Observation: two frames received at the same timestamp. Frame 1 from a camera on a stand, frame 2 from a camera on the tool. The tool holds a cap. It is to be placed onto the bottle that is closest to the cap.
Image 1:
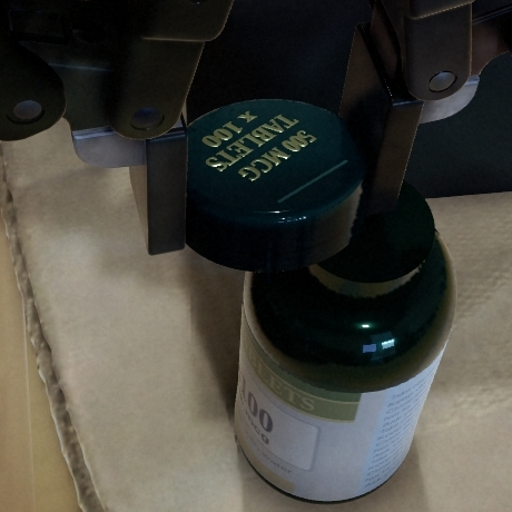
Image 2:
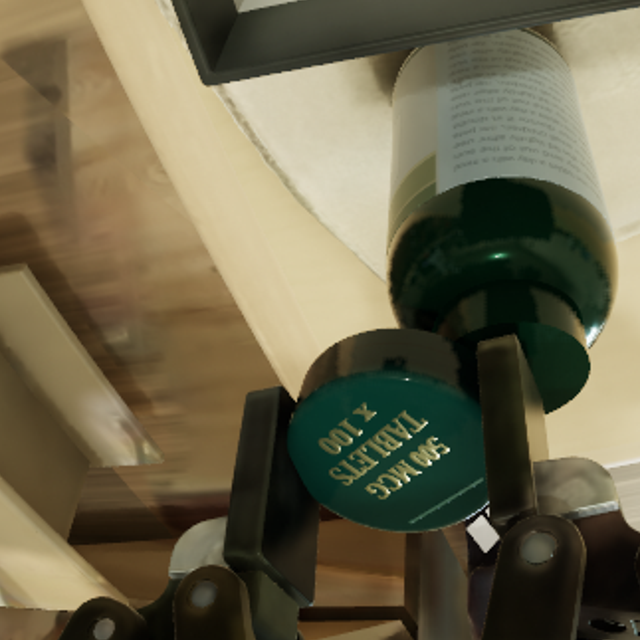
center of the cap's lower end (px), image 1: (270, 206)
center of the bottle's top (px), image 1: (365, 222)
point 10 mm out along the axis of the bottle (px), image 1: (371, 194)
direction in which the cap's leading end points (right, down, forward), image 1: [-0.03, 0.77, 0.64]
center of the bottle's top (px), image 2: (511, 375)
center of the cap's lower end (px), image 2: (404, 412)
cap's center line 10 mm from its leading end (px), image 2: (397, 447)
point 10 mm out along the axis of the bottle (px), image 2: (515, 416)
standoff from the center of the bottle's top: 6.6 mm
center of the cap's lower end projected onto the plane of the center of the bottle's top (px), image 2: (404, 385)
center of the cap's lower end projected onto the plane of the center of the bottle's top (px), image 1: (268, 225)
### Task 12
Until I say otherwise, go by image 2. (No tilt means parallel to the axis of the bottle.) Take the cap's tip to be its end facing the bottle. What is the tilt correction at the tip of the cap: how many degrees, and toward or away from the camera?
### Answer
13° toward the camera
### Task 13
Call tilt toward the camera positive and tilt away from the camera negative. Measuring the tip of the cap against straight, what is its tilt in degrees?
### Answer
-13°
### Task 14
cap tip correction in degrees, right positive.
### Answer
-5
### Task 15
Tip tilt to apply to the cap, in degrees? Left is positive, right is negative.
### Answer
+5°
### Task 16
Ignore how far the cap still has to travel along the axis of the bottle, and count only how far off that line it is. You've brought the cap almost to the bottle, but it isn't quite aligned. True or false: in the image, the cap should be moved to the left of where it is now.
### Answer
False
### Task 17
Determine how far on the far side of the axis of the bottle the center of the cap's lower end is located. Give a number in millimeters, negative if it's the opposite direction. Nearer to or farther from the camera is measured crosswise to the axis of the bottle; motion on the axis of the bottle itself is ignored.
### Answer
1.7
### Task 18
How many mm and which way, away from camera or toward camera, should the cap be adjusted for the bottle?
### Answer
1.7 mm toward the camera.
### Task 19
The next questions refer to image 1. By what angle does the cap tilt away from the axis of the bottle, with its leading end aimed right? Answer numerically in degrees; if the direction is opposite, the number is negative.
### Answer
6
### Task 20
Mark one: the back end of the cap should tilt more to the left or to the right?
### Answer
right
